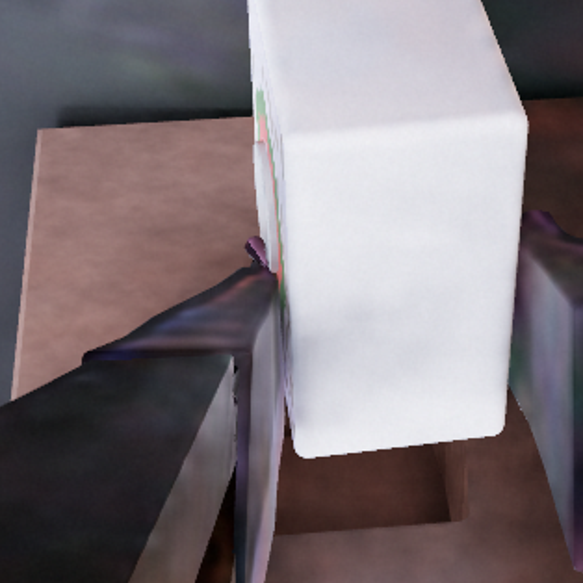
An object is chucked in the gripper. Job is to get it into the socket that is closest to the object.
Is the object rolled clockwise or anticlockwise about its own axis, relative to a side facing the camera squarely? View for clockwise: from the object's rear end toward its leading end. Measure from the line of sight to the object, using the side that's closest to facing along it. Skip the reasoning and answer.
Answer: Anticlockwise
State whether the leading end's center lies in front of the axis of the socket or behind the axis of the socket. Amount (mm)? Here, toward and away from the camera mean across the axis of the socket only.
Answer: 0.2 mm behind
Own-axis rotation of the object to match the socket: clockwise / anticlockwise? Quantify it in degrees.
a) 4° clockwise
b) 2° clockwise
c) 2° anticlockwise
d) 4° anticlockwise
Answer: a
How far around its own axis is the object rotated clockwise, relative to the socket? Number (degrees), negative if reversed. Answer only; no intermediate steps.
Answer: -4
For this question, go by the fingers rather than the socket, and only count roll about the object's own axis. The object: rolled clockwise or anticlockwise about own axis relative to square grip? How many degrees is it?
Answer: 6° anticlockwise
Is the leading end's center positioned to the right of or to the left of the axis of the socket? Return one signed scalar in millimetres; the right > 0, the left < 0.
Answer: +2.5
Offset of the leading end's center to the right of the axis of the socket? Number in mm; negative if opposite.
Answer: +2.5
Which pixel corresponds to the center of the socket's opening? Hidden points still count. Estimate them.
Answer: (351, 412)
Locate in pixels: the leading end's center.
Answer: (375, 340)
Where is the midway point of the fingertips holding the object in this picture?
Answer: (388, 270)
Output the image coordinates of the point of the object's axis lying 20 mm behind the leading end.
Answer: (376, 181)
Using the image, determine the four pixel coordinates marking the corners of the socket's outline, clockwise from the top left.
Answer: (238, 318), (438, 304), (479, 519), (250, 537)
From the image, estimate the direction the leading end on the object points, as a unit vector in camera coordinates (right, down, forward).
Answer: [0.00, 0.77, 0.63]
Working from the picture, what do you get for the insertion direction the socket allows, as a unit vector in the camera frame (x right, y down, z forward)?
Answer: [0.00, 0.78, 0.63]
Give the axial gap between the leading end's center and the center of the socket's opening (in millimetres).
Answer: 10.0
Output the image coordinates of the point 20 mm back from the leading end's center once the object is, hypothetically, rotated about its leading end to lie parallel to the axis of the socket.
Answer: (375, 180)
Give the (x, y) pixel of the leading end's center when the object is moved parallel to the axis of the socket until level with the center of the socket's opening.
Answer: (375, 411)
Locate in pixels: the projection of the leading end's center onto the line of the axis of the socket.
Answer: (350, 341)
